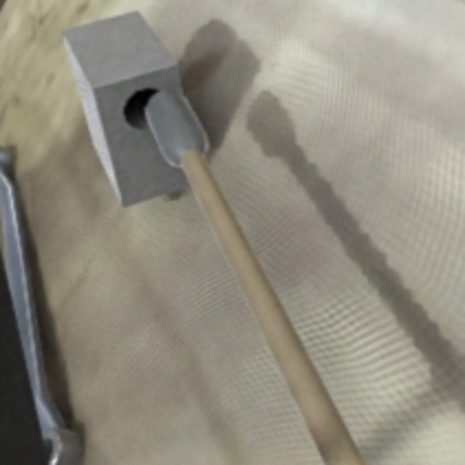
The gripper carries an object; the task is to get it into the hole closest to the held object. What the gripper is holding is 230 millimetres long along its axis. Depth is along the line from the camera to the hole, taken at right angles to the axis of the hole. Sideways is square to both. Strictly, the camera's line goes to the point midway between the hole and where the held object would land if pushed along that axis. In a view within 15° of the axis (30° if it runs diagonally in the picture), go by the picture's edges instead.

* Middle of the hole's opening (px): (146, 109)
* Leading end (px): (166, 109)
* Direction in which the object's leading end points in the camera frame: [-0.32, -0.63, 0.70]
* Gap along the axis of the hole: 0.010 m
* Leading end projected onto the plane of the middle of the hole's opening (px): (156, 94)
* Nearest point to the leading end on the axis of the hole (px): (155, 124)
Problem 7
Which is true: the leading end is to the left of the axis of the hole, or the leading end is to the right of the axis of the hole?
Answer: Right
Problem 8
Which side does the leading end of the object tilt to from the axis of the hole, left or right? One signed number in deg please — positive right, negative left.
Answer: 4
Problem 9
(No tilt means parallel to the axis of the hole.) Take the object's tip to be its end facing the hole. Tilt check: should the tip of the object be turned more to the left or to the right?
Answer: left
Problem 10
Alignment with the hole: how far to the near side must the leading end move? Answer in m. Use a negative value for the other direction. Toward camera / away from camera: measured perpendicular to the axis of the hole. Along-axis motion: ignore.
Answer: -0.003
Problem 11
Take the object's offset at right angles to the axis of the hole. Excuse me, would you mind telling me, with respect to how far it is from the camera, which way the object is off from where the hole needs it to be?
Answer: Too near the camera
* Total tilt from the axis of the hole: 4 degrees
